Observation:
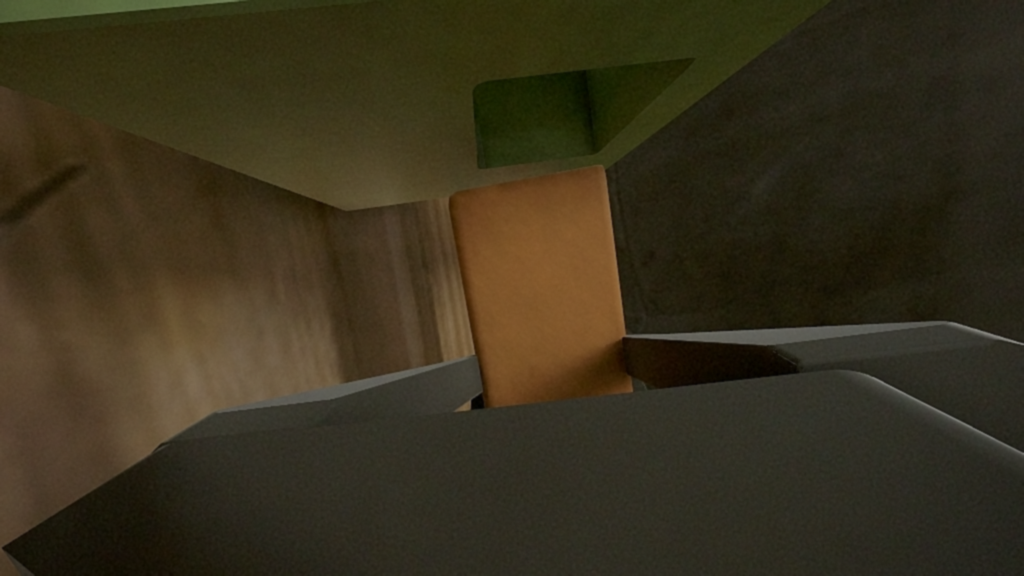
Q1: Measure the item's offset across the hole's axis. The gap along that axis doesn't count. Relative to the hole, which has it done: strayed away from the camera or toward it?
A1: away

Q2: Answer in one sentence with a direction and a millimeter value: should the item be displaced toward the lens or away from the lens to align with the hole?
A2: It should be displaced 11.8 mm toward the lens.

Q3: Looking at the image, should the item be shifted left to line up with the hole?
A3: No
